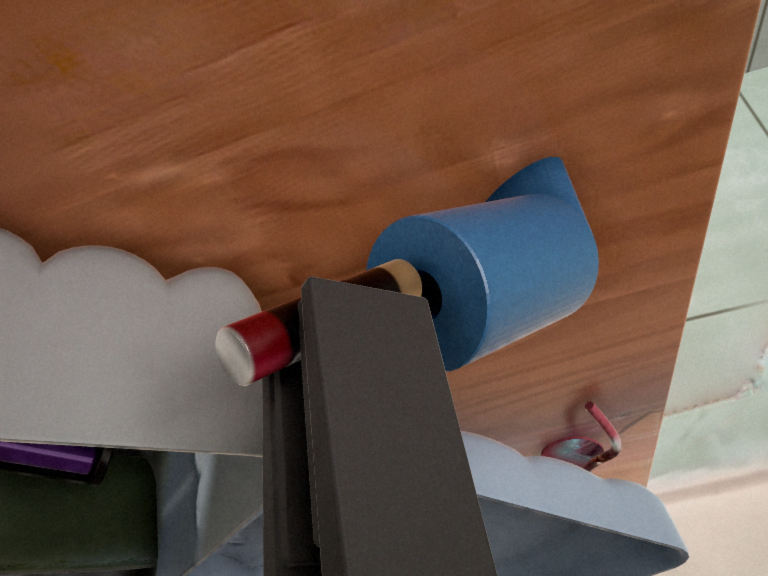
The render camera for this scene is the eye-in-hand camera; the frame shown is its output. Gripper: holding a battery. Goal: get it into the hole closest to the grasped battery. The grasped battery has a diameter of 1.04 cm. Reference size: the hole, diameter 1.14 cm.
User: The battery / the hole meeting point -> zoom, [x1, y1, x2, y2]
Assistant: [330, 160, 500, 330]
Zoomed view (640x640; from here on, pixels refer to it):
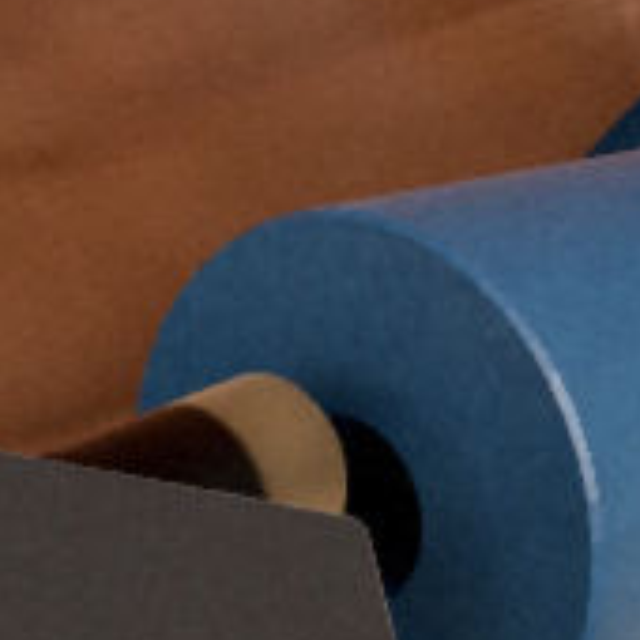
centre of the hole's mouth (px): (343, 511)
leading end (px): (296, 453)
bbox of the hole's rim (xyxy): [269, 414, 422, 608]
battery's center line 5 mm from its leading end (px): (237, 479)
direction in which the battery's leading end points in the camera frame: [0.67, -0.29, 0.68]
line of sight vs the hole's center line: 42.5°
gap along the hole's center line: 0.3 cm
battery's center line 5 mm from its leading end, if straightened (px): (236, 471)
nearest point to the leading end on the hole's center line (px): (309, 523)

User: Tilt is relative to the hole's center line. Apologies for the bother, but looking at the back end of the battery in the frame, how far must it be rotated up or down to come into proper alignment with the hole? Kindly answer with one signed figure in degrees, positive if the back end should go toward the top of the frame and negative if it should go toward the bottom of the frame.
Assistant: +5.2°

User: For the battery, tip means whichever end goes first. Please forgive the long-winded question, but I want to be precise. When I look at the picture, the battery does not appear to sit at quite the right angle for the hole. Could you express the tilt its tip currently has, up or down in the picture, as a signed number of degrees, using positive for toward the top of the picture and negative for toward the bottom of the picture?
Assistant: +5.2°

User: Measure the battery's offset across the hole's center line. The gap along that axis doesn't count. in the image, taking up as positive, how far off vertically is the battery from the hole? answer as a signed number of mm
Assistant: +4 mm

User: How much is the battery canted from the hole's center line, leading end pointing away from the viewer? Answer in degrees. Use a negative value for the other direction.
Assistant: -1.6
